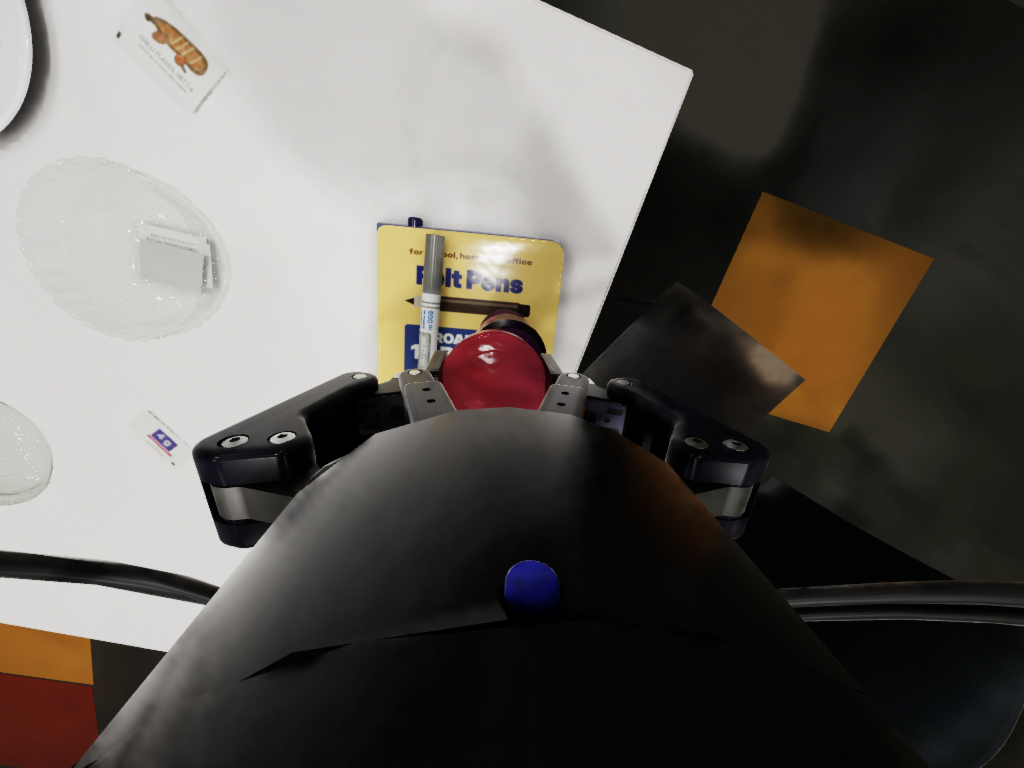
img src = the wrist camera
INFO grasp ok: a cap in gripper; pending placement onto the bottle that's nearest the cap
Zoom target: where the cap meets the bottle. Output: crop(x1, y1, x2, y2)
crop(400, 300, 560, 460)
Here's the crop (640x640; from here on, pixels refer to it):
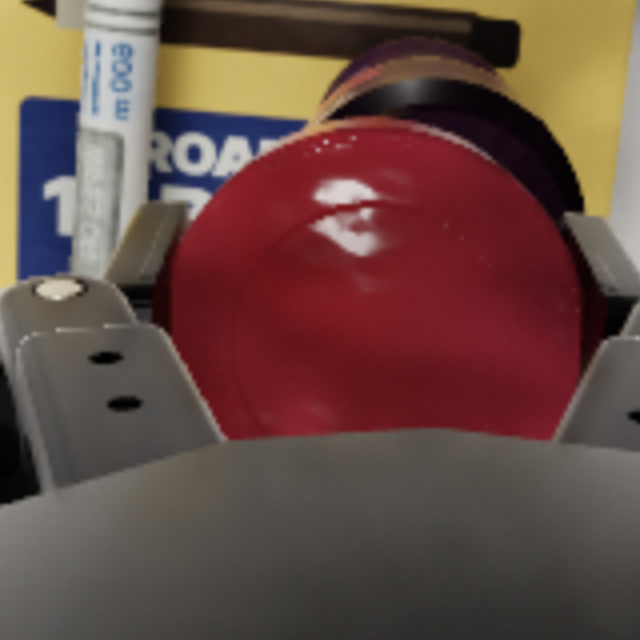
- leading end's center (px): (373, 312)
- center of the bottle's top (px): (433, 251)
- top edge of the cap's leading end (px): (370, 117)
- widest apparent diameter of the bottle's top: 279 px
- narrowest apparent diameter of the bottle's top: 268 px
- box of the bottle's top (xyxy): [294, 112, 571, 383]
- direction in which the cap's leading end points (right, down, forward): [-0.06, -0.20, 0.98]
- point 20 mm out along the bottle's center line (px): (438, 285)
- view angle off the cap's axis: 10 deg

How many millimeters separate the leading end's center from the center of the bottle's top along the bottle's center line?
Unclear when looking along the axis: probably 29 to 50 mm. A side view would help.
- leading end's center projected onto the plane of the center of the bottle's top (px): (375, 255)
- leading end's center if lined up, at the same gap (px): (442, 308)
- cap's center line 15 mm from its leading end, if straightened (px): (372, 347)

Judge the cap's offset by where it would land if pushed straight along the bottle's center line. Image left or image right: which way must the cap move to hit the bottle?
Image right

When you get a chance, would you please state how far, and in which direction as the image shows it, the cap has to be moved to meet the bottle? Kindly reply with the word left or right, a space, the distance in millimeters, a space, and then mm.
right 8.8 mm

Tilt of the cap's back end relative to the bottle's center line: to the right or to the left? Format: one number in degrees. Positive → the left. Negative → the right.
-1

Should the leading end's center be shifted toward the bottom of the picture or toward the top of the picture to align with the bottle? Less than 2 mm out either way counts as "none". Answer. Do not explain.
none

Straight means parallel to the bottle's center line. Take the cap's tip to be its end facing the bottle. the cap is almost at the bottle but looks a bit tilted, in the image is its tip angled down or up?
its tip is angled down.
